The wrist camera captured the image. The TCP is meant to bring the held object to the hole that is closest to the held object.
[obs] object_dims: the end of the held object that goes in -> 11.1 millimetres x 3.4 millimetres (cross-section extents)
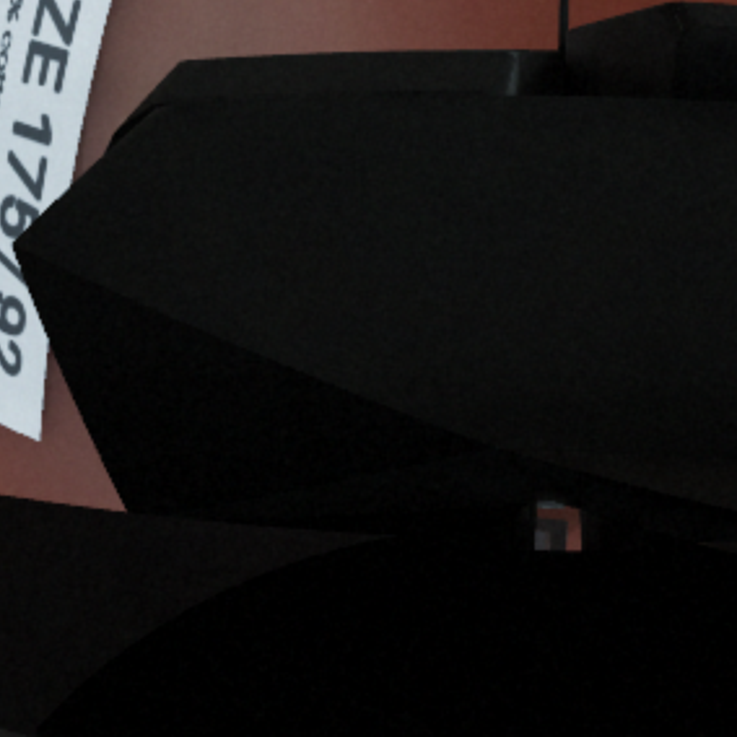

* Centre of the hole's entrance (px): [515, 538]
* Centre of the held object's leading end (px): [537, 503]
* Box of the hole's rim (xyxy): [482, 525, 546, 551]
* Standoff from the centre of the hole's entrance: 15 mm
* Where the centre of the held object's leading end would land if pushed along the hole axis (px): [530, 550]

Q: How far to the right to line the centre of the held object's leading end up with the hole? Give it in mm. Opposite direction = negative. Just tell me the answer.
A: -3

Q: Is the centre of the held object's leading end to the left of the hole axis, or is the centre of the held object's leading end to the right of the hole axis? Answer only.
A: Right

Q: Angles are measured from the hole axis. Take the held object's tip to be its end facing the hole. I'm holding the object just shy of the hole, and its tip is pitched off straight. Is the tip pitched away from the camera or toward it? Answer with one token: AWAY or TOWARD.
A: TOWARD

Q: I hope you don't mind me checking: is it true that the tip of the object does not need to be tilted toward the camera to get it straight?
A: Yes

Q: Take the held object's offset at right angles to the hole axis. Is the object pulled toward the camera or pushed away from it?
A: pulled

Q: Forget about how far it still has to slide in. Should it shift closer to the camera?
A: No
